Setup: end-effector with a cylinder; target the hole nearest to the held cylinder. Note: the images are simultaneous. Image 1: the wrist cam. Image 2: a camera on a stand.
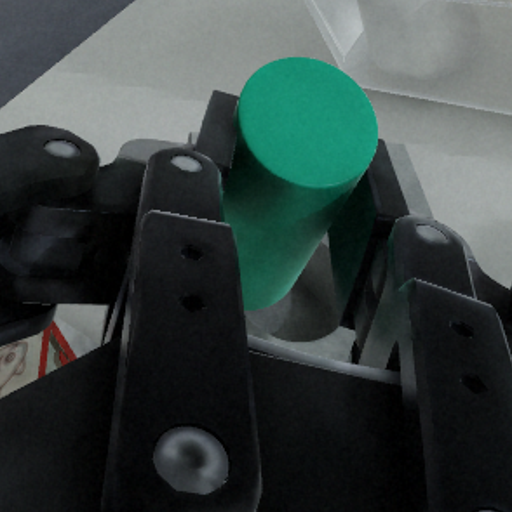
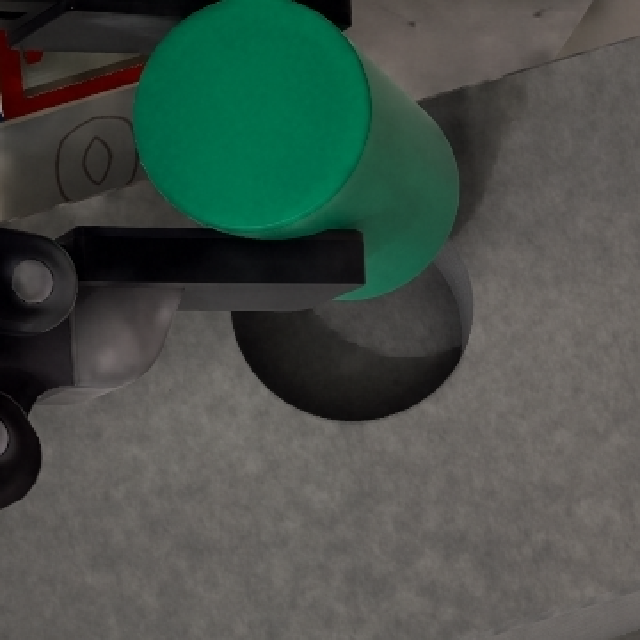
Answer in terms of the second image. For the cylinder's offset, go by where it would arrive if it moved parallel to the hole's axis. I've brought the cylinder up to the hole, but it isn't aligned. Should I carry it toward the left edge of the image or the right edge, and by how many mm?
The right edge, 0.6 mm
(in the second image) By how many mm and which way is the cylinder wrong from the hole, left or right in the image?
0.6 mm left
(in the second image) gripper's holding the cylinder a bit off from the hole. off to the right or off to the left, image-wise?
to the left
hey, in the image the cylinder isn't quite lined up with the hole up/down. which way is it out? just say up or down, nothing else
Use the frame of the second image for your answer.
up
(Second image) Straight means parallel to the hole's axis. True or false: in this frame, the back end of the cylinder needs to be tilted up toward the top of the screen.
True
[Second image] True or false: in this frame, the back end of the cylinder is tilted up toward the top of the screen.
False
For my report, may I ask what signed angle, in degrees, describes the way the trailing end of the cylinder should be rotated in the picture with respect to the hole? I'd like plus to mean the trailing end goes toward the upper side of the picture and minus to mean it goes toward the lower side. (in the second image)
+5°
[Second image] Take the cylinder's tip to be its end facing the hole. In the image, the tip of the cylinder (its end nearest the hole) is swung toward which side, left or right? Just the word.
right
